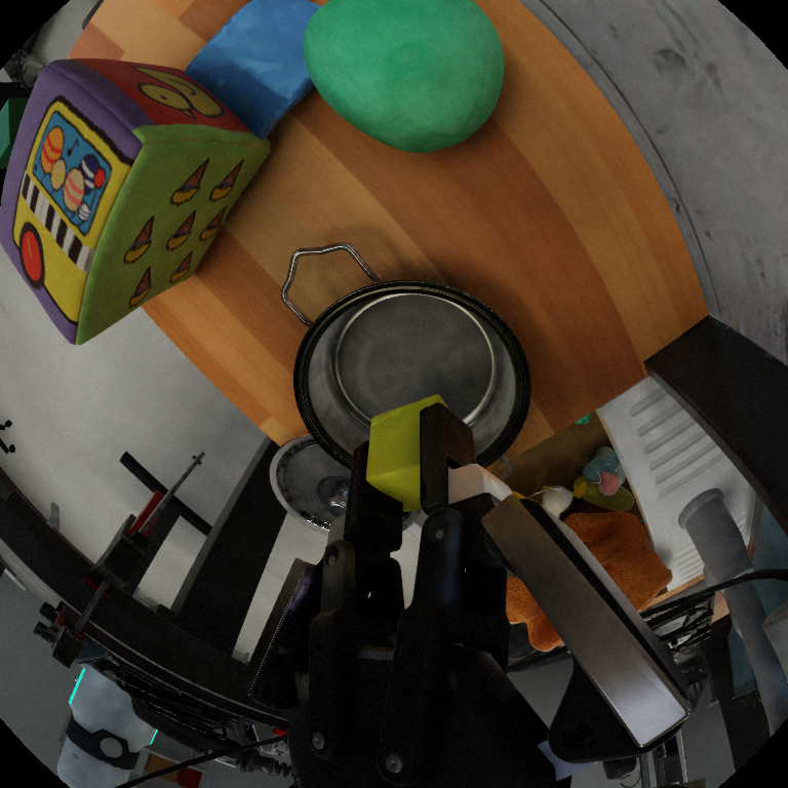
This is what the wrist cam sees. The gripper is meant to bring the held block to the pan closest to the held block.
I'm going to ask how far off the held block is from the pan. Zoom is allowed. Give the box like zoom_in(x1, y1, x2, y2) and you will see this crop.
zoom_in(190, 120, 610, 540)
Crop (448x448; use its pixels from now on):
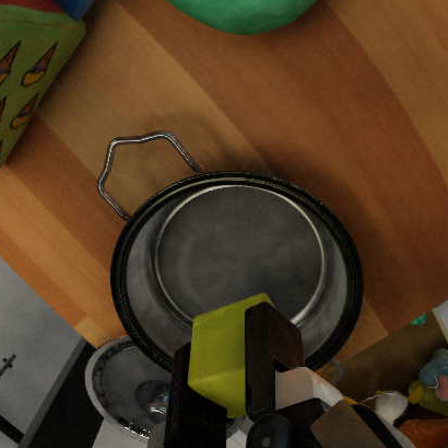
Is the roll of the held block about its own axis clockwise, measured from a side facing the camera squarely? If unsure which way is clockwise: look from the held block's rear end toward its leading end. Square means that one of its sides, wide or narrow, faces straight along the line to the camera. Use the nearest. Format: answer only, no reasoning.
no
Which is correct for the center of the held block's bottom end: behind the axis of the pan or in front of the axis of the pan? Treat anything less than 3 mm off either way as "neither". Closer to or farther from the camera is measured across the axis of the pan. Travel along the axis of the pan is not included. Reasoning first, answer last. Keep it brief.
Leading end at (245, 326), pan at (234, 301)
Gap along the axis ≈ 7.5 mm
Pushed straight in, it lands at (246, 315)
Its miss has a component of 12.7 px away from the viewer
Scale that way ≈ 2.15 px/mm
Offset = 12.7 / 2.15 = 5.9 mm
Answer: behind
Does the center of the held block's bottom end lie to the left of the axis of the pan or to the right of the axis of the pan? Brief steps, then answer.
Leading end at (245, 326), pan at (234, 301)
Gap along the axis ≈ 7.5 mm
Pushed straight in, it lands at (246, 315)
Its miss has a component of 13.9 px to the right
Scale that way ≈ 2.57 px/mm
Offset = 13.9 / 2.57 = 5.4 mm
Answer: right
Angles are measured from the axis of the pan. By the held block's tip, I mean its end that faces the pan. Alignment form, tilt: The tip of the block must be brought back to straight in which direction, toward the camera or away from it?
The tip must be brought back 14° away from the camera.
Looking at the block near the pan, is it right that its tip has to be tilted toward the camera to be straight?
No
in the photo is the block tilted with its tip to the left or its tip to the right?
left
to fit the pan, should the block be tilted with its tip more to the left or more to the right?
right
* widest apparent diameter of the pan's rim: 245 px
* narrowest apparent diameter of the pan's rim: 212 px
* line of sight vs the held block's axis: 51 degrees
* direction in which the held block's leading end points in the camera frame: [0.04, -0.71, 0.70]
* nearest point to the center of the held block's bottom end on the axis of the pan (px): (232, 311)
